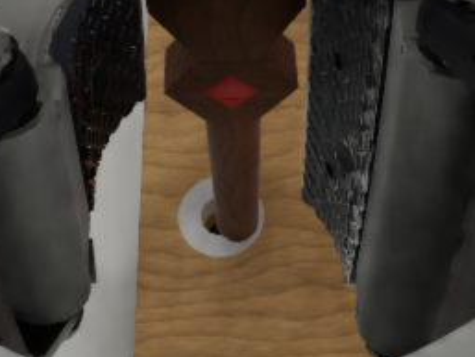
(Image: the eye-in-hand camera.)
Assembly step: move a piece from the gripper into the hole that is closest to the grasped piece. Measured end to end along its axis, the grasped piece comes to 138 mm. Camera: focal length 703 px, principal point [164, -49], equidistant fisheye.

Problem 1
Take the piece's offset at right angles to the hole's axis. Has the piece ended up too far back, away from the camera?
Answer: No
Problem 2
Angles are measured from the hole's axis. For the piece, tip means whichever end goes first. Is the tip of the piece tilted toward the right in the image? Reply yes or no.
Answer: no
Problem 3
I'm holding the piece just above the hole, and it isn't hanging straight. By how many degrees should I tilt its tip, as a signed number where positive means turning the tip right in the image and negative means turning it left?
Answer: 2°
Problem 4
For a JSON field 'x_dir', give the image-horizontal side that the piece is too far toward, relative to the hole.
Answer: right
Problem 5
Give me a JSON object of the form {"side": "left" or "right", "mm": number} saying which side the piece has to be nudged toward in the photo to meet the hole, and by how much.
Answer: {"side": "left", "mm": 4}
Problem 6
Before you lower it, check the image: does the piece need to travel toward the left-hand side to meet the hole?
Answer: Yes
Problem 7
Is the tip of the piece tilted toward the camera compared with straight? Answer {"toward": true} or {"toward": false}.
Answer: {"toward": true}
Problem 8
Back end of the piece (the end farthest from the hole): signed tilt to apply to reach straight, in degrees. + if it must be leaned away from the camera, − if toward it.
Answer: -6°
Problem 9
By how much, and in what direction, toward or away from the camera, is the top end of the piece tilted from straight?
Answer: 6° away from the camera
